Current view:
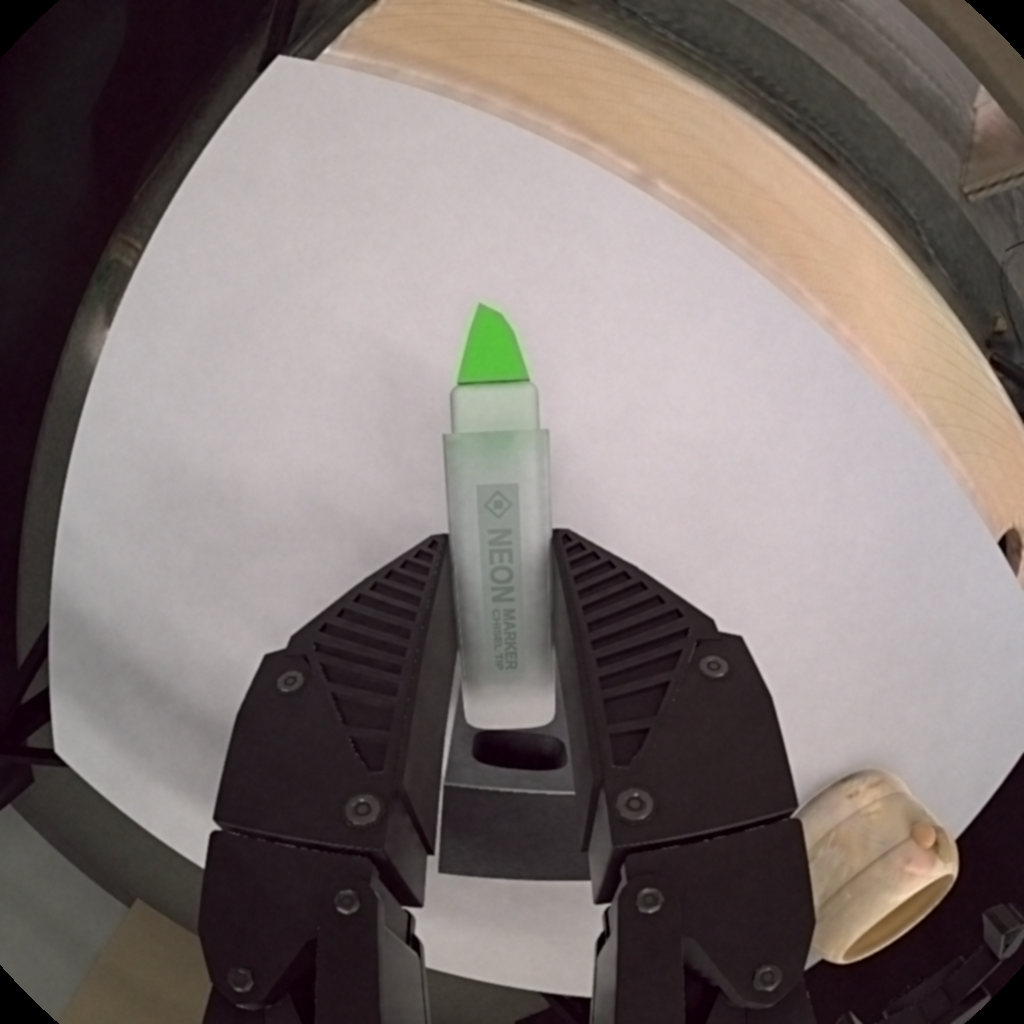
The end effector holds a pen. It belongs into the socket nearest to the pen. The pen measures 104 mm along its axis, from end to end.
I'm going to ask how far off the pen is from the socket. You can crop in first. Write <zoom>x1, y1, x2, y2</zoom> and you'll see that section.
<zoom>200, 380, 630, 810</zoom>
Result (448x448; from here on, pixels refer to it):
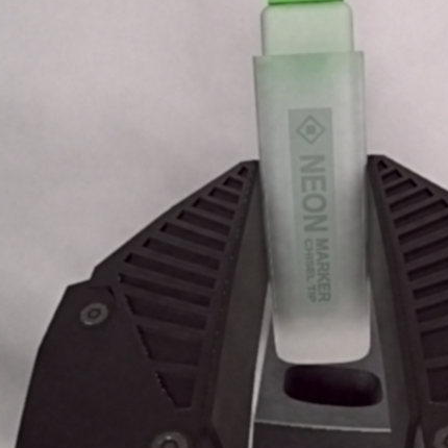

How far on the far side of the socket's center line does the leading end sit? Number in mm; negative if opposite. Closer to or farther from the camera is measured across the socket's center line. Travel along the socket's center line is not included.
5.3

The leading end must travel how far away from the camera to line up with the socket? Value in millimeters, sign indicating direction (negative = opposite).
-5.3

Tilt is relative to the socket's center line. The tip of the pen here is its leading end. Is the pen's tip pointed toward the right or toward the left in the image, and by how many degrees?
Toward the right, 9°

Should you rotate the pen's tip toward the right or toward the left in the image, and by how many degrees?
Toward the left, 9°
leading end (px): (323, 350)
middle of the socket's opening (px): (333, 385)
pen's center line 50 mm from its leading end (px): (313, 164)
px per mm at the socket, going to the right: 3.9
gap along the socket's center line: 6.8 mm
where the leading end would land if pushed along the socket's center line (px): (320, 370)
